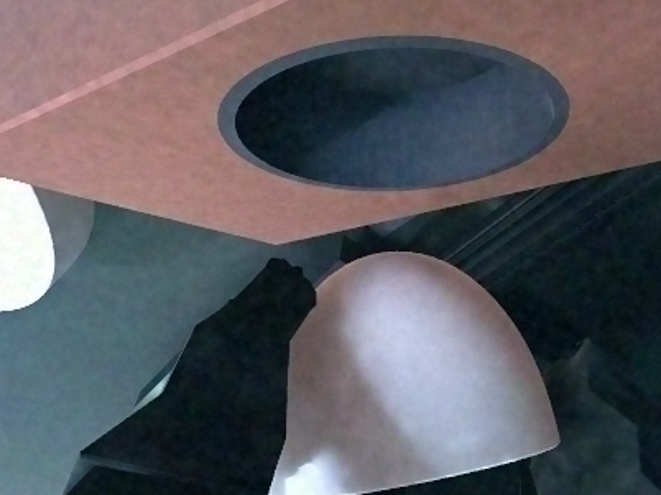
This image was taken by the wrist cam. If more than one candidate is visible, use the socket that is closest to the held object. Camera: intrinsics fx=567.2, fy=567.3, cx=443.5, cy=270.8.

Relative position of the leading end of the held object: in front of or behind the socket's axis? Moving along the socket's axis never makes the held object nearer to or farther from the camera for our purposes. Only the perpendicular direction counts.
Behind
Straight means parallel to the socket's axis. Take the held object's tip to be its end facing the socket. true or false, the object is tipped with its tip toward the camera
false
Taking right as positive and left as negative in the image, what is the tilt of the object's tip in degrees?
-6°
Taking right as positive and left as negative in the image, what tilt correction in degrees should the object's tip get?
6°
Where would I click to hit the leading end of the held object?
[382, 257]
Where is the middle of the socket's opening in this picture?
[398, 135]
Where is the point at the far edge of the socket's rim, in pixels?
[398, 187]
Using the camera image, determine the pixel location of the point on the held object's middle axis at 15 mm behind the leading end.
[399, 361]
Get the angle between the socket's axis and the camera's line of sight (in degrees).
66
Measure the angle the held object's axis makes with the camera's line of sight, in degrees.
73
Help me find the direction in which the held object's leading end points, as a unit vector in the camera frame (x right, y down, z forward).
[-0.18, -0.95, 0.24]
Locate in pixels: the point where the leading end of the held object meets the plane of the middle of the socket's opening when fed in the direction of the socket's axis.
[377, 168]
